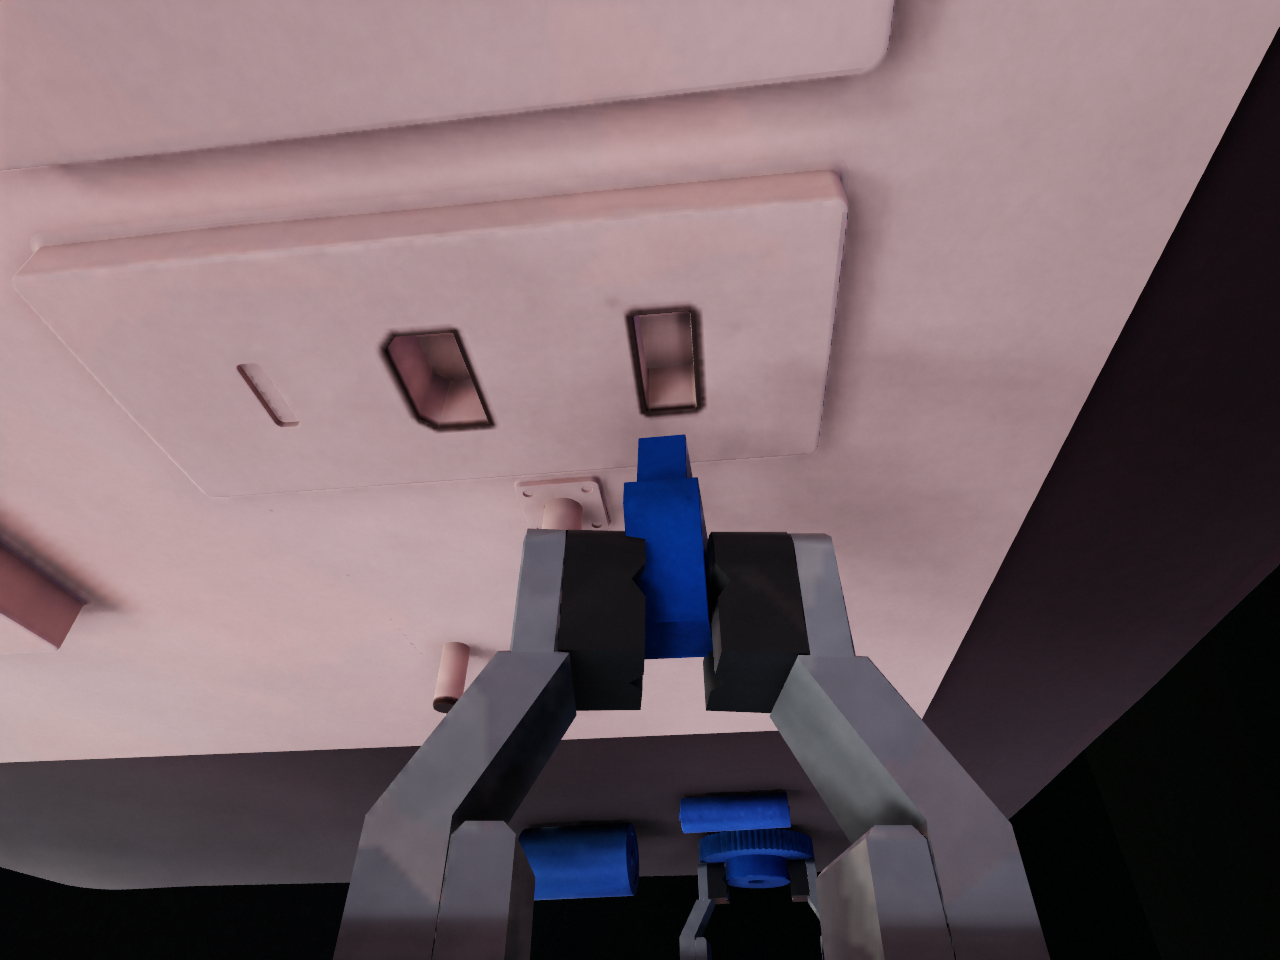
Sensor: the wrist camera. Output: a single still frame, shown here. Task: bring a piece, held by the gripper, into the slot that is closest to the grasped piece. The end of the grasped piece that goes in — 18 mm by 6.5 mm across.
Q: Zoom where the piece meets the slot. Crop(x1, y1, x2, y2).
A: crop(480, 140, 1000, 660)
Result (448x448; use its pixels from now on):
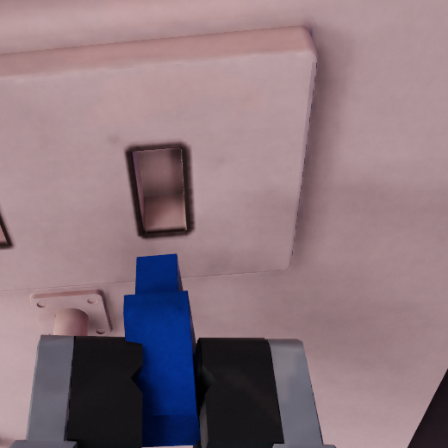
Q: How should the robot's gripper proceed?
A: Twist the piece 3 degrees clockwise, as seen from its back end. Shift the piece 3 mm to the near side. Then push it straight in.
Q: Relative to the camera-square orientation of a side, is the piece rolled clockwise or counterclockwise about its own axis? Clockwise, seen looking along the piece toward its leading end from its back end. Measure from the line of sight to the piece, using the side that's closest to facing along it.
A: counterclockwise
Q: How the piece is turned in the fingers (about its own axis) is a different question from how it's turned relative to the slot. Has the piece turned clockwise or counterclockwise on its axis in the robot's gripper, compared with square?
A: counterclockwise
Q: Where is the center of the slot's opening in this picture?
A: (160, 194)
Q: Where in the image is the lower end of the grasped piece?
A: (163, 290)
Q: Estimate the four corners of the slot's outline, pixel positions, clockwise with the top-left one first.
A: (131, 152), (181, 147), (187, 231), (143, 234)
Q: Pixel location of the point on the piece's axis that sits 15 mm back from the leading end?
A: (165, 367)
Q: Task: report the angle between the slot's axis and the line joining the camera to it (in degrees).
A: 42
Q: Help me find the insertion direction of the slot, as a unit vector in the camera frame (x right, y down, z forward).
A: [0.00, -0.77, 0.63]
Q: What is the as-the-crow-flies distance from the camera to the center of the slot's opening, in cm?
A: 11.5 cm
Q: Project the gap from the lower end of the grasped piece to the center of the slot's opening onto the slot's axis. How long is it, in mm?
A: 20 mm
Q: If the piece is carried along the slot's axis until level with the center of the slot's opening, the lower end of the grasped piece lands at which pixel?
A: (160, 206)
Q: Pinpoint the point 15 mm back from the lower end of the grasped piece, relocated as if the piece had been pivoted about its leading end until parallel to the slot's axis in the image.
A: (166, 367)
